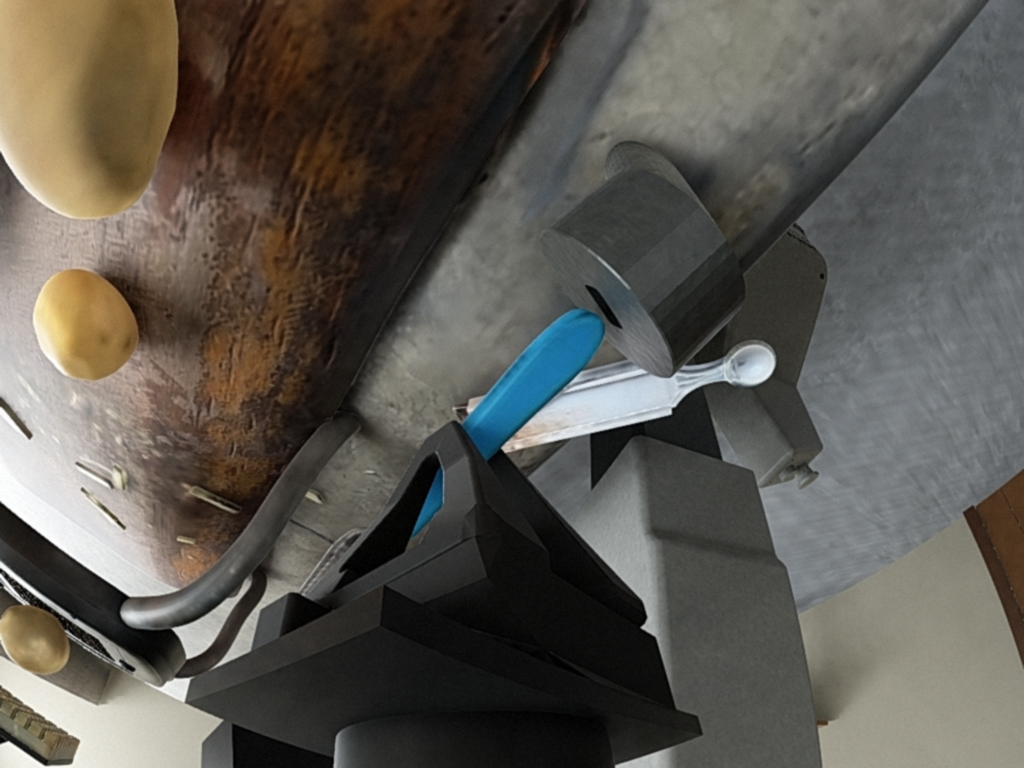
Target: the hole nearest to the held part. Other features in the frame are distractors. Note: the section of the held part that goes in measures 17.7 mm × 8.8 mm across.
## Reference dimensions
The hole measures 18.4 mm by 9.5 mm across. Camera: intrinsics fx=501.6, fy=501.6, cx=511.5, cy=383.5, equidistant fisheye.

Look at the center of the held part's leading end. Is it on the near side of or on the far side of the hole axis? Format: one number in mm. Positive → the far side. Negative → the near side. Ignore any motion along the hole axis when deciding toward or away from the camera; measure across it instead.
4
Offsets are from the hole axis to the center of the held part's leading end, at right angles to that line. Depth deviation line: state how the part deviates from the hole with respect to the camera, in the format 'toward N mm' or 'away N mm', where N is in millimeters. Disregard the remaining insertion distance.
away 4 mm
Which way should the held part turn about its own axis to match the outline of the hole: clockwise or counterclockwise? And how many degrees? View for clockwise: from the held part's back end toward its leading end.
Clockwise, 1.1°
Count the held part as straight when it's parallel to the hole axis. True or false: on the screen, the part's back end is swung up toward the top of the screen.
False
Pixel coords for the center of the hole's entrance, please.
(604, 307)
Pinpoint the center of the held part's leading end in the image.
(596, 315)
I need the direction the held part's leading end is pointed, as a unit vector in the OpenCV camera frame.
[0.69, -0.73, 0.02]
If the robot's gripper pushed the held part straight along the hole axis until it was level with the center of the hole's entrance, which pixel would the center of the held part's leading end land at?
(602, 309)
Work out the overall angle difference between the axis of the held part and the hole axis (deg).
4.9°
